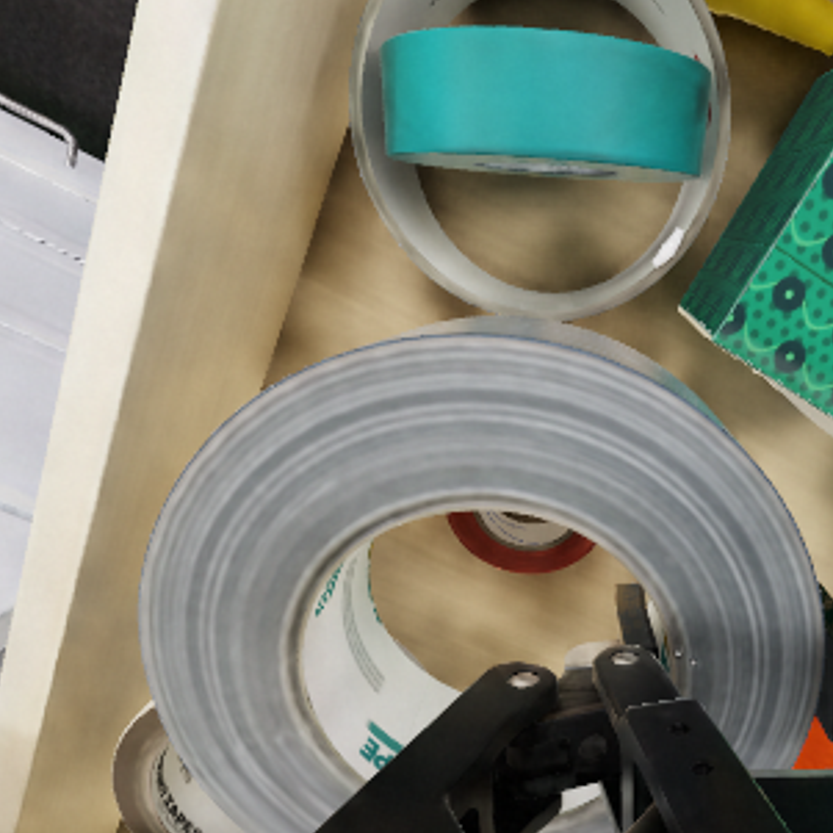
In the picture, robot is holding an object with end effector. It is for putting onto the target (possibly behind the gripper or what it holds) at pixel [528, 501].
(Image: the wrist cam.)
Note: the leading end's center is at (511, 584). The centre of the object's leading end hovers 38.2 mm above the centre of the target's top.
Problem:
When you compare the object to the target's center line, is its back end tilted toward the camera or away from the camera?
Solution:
toward

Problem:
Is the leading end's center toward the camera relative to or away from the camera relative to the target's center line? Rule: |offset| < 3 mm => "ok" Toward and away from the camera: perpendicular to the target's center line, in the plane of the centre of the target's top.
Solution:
away

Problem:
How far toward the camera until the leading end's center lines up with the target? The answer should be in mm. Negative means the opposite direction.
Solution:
8.6
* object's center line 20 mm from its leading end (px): (503, 619)
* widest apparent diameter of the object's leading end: 522 px
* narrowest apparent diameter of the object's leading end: 469 px
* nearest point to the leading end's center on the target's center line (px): (517, 556)
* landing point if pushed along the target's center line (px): (522, 526)
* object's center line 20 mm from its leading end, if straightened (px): (503, 624)
